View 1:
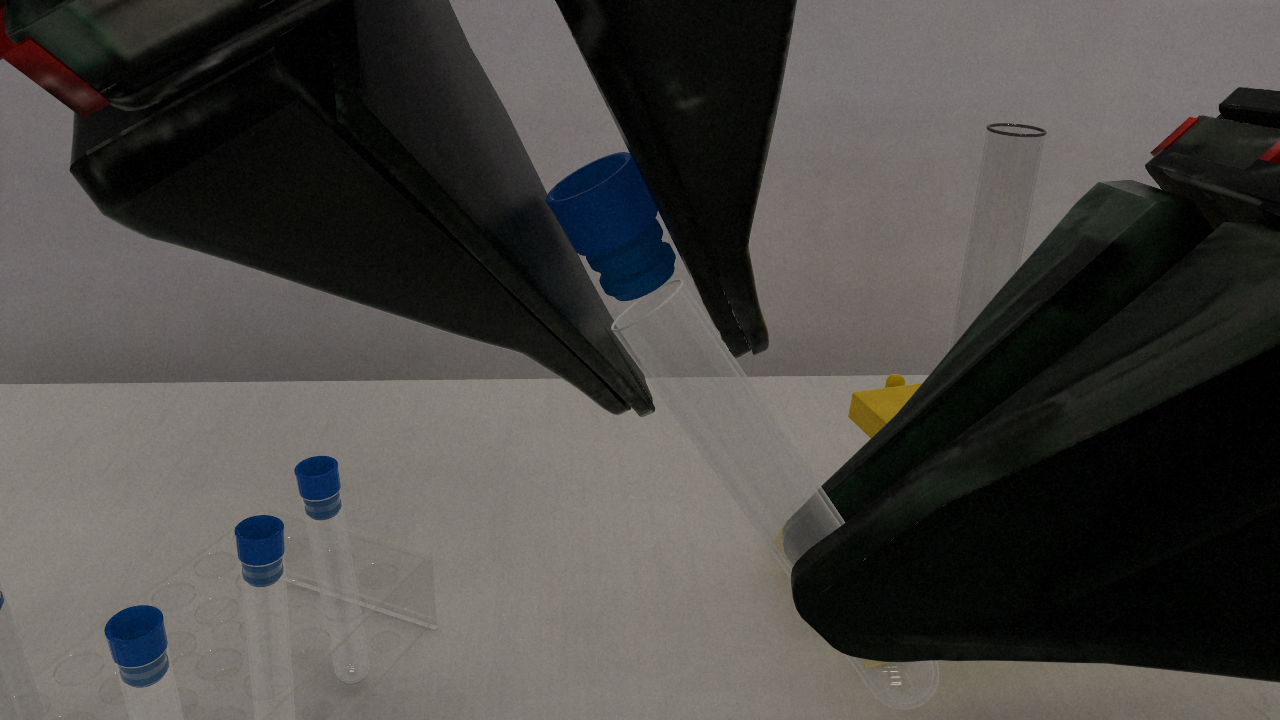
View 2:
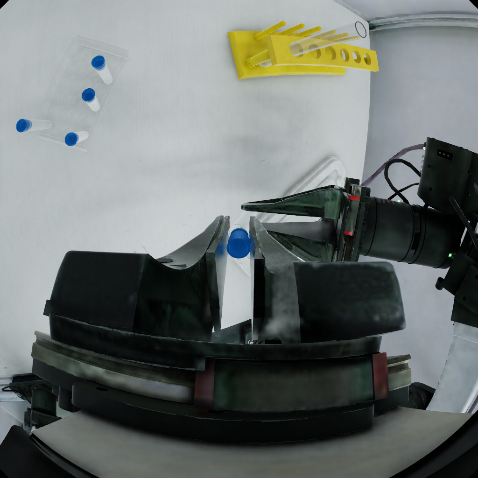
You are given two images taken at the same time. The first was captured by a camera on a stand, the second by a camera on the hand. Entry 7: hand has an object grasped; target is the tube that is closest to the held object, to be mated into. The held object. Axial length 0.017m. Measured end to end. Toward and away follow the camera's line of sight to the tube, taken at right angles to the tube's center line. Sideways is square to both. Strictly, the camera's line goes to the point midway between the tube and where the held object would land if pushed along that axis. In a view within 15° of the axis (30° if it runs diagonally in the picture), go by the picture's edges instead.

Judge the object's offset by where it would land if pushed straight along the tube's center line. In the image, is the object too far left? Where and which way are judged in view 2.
No
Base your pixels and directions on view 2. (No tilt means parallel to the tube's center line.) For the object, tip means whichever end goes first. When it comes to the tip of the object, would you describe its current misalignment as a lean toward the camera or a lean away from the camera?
Toward
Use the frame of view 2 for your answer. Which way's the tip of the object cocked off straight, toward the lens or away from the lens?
Toward
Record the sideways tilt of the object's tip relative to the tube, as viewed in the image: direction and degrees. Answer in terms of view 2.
Left, 11°
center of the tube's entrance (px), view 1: (646, 304)
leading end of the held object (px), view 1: (644, 281)
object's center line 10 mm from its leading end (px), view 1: (611, 220)
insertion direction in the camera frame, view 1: [0.56, 0.79, 0.24]
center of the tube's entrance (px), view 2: (237, 233)
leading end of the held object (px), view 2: (239, 235)
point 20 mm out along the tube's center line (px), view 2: (231, 243)
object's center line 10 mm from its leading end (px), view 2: (238, 242)
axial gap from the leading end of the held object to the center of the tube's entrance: 3 mm
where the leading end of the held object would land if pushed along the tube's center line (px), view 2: (240, 233)
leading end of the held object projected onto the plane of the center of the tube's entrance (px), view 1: (655, 298)
